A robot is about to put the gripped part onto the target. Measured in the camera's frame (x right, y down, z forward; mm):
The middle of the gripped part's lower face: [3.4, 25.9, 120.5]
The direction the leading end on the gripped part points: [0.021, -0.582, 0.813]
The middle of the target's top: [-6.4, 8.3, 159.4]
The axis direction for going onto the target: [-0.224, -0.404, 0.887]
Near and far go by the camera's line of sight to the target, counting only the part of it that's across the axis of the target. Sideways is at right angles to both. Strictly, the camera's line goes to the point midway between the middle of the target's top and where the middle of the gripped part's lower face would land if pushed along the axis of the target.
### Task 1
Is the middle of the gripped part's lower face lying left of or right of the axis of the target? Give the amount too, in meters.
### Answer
0.0000 m
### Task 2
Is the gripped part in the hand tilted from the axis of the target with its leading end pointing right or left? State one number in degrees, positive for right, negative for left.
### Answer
+16.9
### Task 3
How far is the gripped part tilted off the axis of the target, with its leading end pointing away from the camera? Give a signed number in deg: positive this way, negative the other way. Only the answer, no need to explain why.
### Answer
-6.2
